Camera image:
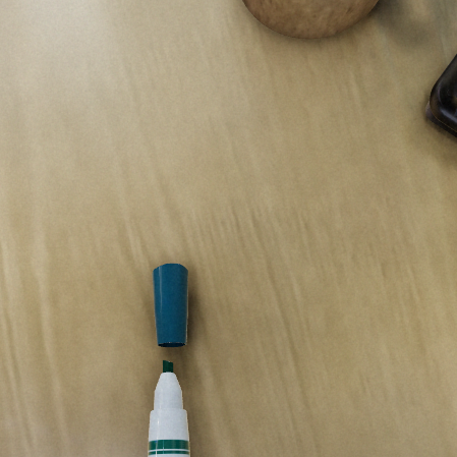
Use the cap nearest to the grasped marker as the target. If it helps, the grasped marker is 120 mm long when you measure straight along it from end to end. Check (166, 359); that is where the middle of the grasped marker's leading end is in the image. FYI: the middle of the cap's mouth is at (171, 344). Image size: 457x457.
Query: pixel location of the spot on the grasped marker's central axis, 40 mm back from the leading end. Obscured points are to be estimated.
(167, 448)
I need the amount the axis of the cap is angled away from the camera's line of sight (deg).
80°
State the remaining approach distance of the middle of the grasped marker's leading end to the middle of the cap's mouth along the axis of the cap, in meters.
0.0074 m
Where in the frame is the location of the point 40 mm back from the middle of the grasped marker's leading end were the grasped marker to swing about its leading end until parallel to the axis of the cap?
(169, 448)
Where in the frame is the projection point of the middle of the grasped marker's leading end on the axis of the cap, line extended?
(172, 360)
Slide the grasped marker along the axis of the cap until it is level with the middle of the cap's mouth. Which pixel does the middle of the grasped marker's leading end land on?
(166, 343)
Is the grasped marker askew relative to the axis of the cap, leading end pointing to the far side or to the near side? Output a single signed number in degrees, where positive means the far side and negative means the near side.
+15
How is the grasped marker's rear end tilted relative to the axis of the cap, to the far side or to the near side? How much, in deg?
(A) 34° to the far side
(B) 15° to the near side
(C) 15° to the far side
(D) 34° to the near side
B
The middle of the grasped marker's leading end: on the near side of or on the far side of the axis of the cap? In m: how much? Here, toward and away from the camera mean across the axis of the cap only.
Hard to tell from this view: probably between 0.0100 m to the near side and 0.0020 m to the far side. I'd look again from closer, or from another side.
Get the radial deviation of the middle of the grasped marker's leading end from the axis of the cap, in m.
0.0055 m
